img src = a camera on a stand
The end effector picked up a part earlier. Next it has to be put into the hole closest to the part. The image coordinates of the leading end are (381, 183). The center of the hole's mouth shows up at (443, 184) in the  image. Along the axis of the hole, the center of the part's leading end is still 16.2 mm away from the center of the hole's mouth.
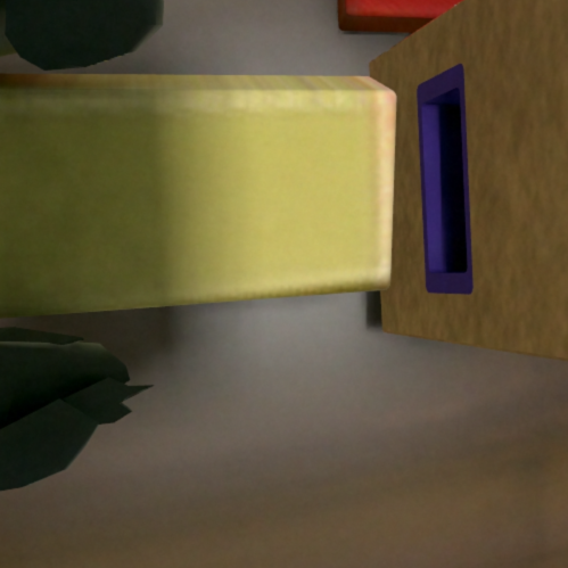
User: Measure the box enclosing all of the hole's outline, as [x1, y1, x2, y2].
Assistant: [421, 86, 467, 273]
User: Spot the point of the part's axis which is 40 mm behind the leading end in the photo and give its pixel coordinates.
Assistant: (97, 192)
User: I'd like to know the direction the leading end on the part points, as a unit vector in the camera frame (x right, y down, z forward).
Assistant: [0.95, -0.08, 0.31]
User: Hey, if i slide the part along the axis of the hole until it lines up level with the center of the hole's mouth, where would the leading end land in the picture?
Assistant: (477, 182)
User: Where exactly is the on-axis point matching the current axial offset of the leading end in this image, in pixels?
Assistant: (354, 185)
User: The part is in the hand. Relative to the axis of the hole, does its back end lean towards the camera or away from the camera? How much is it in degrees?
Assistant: Away, 6.3°
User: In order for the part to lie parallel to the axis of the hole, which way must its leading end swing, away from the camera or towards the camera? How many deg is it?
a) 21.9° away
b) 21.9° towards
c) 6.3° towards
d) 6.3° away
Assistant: d
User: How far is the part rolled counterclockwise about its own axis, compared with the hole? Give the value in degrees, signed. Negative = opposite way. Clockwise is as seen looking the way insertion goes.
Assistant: -20.4
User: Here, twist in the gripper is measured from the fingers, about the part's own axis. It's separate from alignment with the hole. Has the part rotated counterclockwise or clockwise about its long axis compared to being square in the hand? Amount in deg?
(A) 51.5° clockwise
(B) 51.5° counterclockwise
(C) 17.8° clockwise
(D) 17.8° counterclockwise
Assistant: C
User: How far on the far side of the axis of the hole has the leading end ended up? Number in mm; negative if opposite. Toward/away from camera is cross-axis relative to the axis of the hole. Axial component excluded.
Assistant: -12.3
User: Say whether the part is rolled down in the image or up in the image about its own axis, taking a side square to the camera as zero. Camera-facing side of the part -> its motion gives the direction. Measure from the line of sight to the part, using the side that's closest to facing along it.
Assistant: Down
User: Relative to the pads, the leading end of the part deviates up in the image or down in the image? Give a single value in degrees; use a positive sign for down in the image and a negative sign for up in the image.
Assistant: 0.2
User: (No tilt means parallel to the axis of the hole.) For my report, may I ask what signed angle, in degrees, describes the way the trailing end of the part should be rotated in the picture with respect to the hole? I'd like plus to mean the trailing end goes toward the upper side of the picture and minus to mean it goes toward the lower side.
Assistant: +1.6°
